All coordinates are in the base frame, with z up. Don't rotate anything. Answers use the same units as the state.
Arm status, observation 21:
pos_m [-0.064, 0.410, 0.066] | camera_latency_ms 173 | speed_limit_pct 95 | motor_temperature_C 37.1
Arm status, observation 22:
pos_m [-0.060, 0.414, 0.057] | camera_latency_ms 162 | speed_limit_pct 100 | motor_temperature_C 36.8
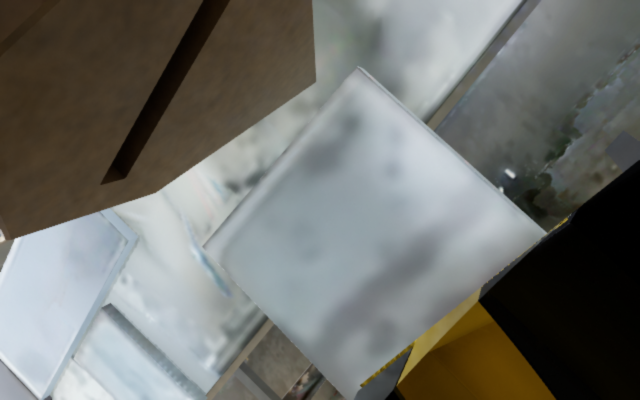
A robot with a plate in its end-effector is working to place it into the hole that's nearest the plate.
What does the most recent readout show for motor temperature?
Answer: 36.8 C
